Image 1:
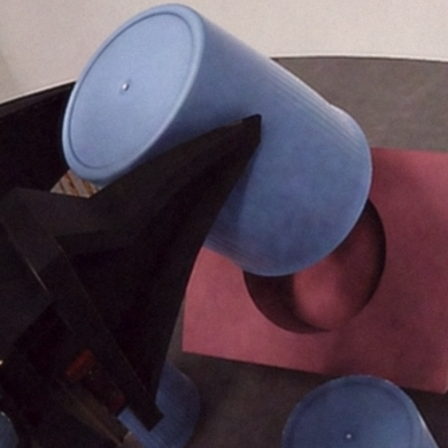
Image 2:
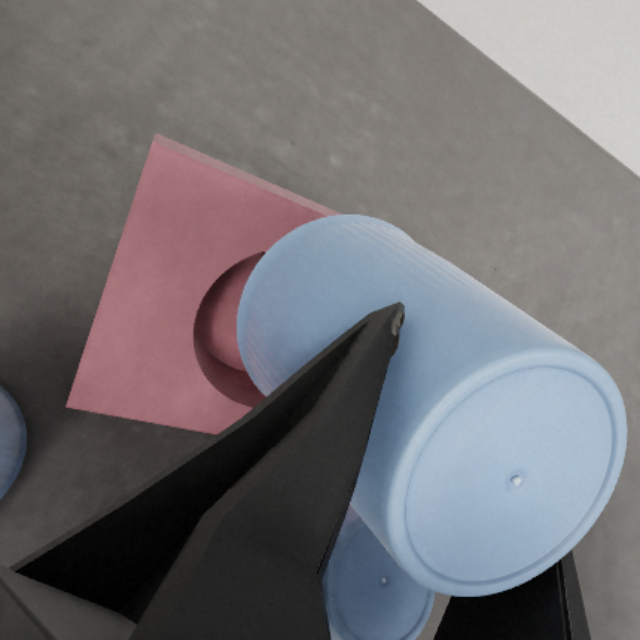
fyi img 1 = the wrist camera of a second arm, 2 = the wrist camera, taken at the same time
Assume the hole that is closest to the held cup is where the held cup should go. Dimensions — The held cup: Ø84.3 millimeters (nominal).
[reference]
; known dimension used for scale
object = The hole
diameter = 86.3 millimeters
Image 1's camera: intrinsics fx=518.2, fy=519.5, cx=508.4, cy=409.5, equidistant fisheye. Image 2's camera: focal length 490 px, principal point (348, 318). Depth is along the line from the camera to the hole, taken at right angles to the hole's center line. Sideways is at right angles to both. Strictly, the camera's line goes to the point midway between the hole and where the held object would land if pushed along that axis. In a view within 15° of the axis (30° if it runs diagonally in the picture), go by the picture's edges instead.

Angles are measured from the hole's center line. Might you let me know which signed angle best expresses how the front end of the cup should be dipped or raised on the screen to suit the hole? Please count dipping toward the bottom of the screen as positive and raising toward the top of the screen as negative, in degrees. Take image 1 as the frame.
-5°
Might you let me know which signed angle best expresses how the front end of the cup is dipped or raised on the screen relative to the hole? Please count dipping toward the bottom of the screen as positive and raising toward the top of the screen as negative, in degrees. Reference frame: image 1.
+5°
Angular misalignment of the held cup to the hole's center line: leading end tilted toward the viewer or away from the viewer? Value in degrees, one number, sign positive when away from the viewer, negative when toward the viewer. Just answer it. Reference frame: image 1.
-3
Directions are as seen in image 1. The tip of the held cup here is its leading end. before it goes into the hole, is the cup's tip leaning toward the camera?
yes
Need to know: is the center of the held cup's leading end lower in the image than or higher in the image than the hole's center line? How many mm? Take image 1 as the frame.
Higher, 29 mm
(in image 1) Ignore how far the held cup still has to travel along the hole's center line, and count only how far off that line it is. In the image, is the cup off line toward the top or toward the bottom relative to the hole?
Toward the top
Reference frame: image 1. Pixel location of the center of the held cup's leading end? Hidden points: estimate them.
(285, 185)
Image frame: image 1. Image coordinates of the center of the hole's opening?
(309, 254)
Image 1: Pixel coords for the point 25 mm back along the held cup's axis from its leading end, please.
(258, 168)
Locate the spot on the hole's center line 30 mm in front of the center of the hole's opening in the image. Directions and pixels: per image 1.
(284, 249)
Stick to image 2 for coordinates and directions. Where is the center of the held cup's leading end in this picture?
(344, 322)
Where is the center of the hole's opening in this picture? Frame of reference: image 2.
(285, 334)
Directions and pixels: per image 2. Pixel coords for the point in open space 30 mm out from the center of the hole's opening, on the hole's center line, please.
(299, 362)
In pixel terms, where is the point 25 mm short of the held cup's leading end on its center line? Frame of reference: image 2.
(366, 343)
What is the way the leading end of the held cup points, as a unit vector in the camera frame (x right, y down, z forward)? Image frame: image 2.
[-0.33, -0.29, 0.90]
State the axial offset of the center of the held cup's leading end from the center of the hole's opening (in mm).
46 mm
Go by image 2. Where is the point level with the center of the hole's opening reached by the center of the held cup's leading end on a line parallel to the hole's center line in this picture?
(314, 284)
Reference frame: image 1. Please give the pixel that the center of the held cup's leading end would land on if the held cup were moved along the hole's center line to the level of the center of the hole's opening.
(323, 202)
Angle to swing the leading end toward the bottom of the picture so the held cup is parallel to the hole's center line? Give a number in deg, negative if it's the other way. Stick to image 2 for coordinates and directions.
-6
